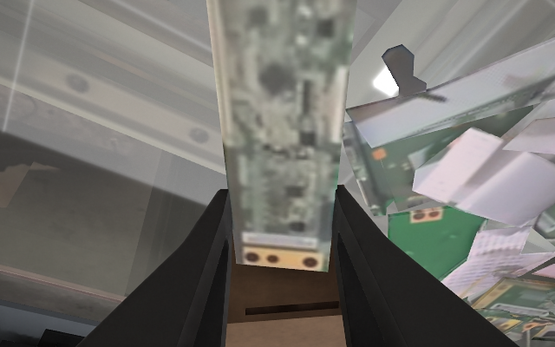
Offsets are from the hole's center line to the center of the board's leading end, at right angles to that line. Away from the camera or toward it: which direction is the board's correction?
Toward the camera.
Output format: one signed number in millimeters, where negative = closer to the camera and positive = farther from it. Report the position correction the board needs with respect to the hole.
-10.7
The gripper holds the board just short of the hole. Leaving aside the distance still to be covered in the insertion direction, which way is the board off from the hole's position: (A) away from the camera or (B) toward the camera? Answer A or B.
A
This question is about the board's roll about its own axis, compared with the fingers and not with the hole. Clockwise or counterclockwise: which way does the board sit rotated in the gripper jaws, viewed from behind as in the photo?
Clockwise
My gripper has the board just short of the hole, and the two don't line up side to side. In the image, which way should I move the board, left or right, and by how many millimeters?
Right, 1.6 mm
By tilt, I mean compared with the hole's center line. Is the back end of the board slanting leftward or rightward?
It slants rightward.
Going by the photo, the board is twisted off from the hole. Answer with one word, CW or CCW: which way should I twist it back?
CCW
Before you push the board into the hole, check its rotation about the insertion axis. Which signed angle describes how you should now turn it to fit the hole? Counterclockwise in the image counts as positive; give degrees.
+9°
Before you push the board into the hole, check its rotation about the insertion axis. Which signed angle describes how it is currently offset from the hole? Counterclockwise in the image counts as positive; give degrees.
-9°
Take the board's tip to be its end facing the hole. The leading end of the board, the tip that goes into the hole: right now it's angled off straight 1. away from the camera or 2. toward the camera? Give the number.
2
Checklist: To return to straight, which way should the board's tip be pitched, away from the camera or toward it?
The tip should be pitched 3° away from the camera.
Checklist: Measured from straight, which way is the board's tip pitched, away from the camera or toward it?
The tip is pitched 3° toward the camera.
